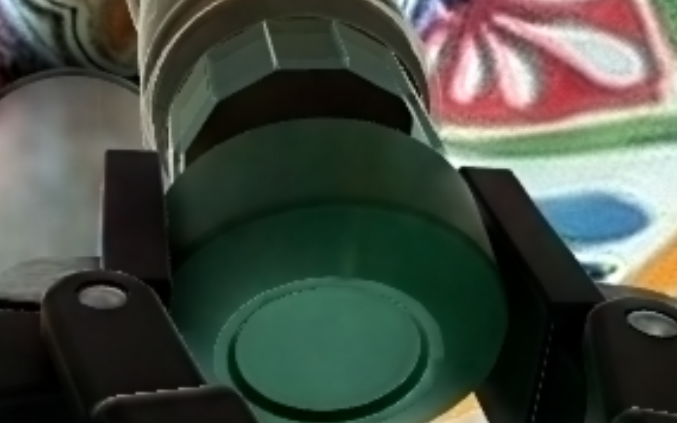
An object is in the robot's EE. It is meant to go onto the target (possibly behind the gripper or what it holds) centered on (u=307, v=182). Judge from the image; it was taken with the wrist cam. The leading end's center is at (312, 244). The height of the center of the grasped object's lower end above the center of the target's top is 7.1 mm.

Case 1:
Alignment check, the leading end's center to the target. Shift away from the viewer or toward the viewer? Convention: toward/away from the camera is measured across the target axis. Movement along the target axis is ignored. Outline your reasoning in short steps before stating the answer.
Leading end at (312, 244), target at (307, 182)
Gap along the axis ≈ 7.1 mm
Pushed straight on, it lands at (304, 215)
Its miss has a component of 31.1 px away from the viewer
Scale that way ≈ 6.82 px/mm
Offset = 31.1 / 6.82 = 4.6 mm
Final answer: Toward
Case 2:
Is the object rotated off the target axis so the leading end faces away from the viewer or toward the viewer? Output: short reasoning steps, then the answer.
Leading end at (312, 244)
10 mm back along its center line: (320, 303)
If it were straight, that would be at (323, 289)
The difference has a component of 13.6 px away from the viewer
At about 7.19 px/mm, that's 13.6 / 7.19 = 1.9 mm
Its tail end leans asin(1.9 / 10) = 11° that way, so its leading end points toward the viewer
Final answer: Toward
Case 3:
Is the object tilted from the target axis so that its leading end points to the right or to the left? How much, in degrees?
5° right
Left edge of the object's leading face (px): (155, 273)
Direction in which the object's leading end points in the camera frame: [0.06, -0.61, 0.79]
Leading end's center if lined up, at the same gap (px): (315, 210)
